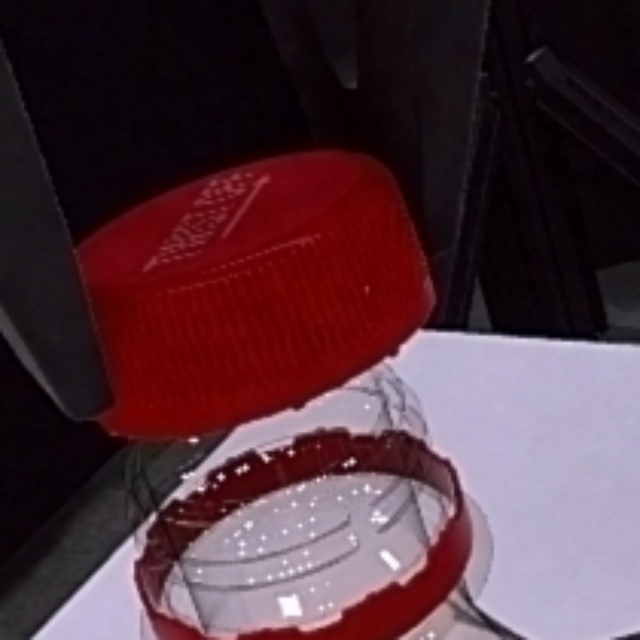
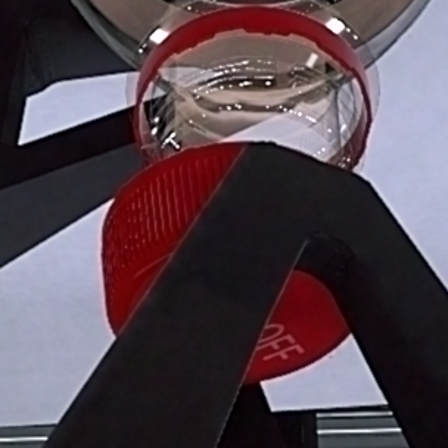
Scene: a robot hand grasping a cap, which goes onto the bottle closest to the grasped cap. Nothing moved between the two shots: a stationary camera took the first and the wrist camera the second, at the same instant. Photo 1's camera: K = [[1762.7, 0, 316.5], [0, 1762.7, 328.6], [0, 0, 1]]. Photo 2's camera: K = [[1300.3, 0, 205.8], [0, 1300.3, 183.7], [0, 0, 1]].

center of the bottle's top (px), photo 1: (259, 422)
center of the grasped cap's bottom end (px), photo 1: (264, 352)
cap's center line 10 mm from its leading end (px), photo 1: (223, 244)
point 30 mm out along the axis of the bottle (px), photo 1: (145, 104)
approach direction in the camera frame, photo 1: [0.28, 0.84, 0.46]
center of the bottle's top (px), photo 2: (253, 184)
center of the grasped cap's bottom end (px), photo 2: (229, 229)
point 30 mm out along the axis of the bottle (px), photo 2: (256, 381)
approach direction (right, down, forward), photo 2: [0.02, -0.67, 0.74]
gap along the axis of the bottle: 7.0 mm
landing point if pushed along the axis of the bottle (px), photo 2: (229, 189)
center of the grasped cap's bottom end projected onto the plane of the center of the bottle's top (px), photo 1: (288, 422)

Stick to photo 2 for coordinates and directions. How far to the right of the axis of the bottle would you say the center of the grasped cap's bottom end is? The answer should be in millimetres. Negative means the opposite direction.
-2.9

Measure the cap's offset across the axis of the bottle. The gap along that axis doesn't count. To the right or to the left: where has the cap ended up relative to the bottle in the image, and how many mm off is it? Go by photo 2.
To the left, 2.9 mm

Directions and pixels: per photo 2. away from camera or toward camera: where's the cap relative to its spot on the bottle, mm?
away from camera, 0.7 mm

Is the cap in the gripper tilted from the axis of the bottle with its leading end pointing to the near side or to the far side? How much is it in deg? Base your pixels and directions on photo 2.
near side, 4°

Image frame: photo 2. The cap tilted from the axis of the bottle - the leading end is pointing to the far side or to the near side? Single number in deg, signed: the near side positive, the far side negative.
4

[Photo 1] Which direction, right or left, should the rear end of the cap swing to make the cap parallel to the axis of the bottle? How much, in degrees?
right, 1°
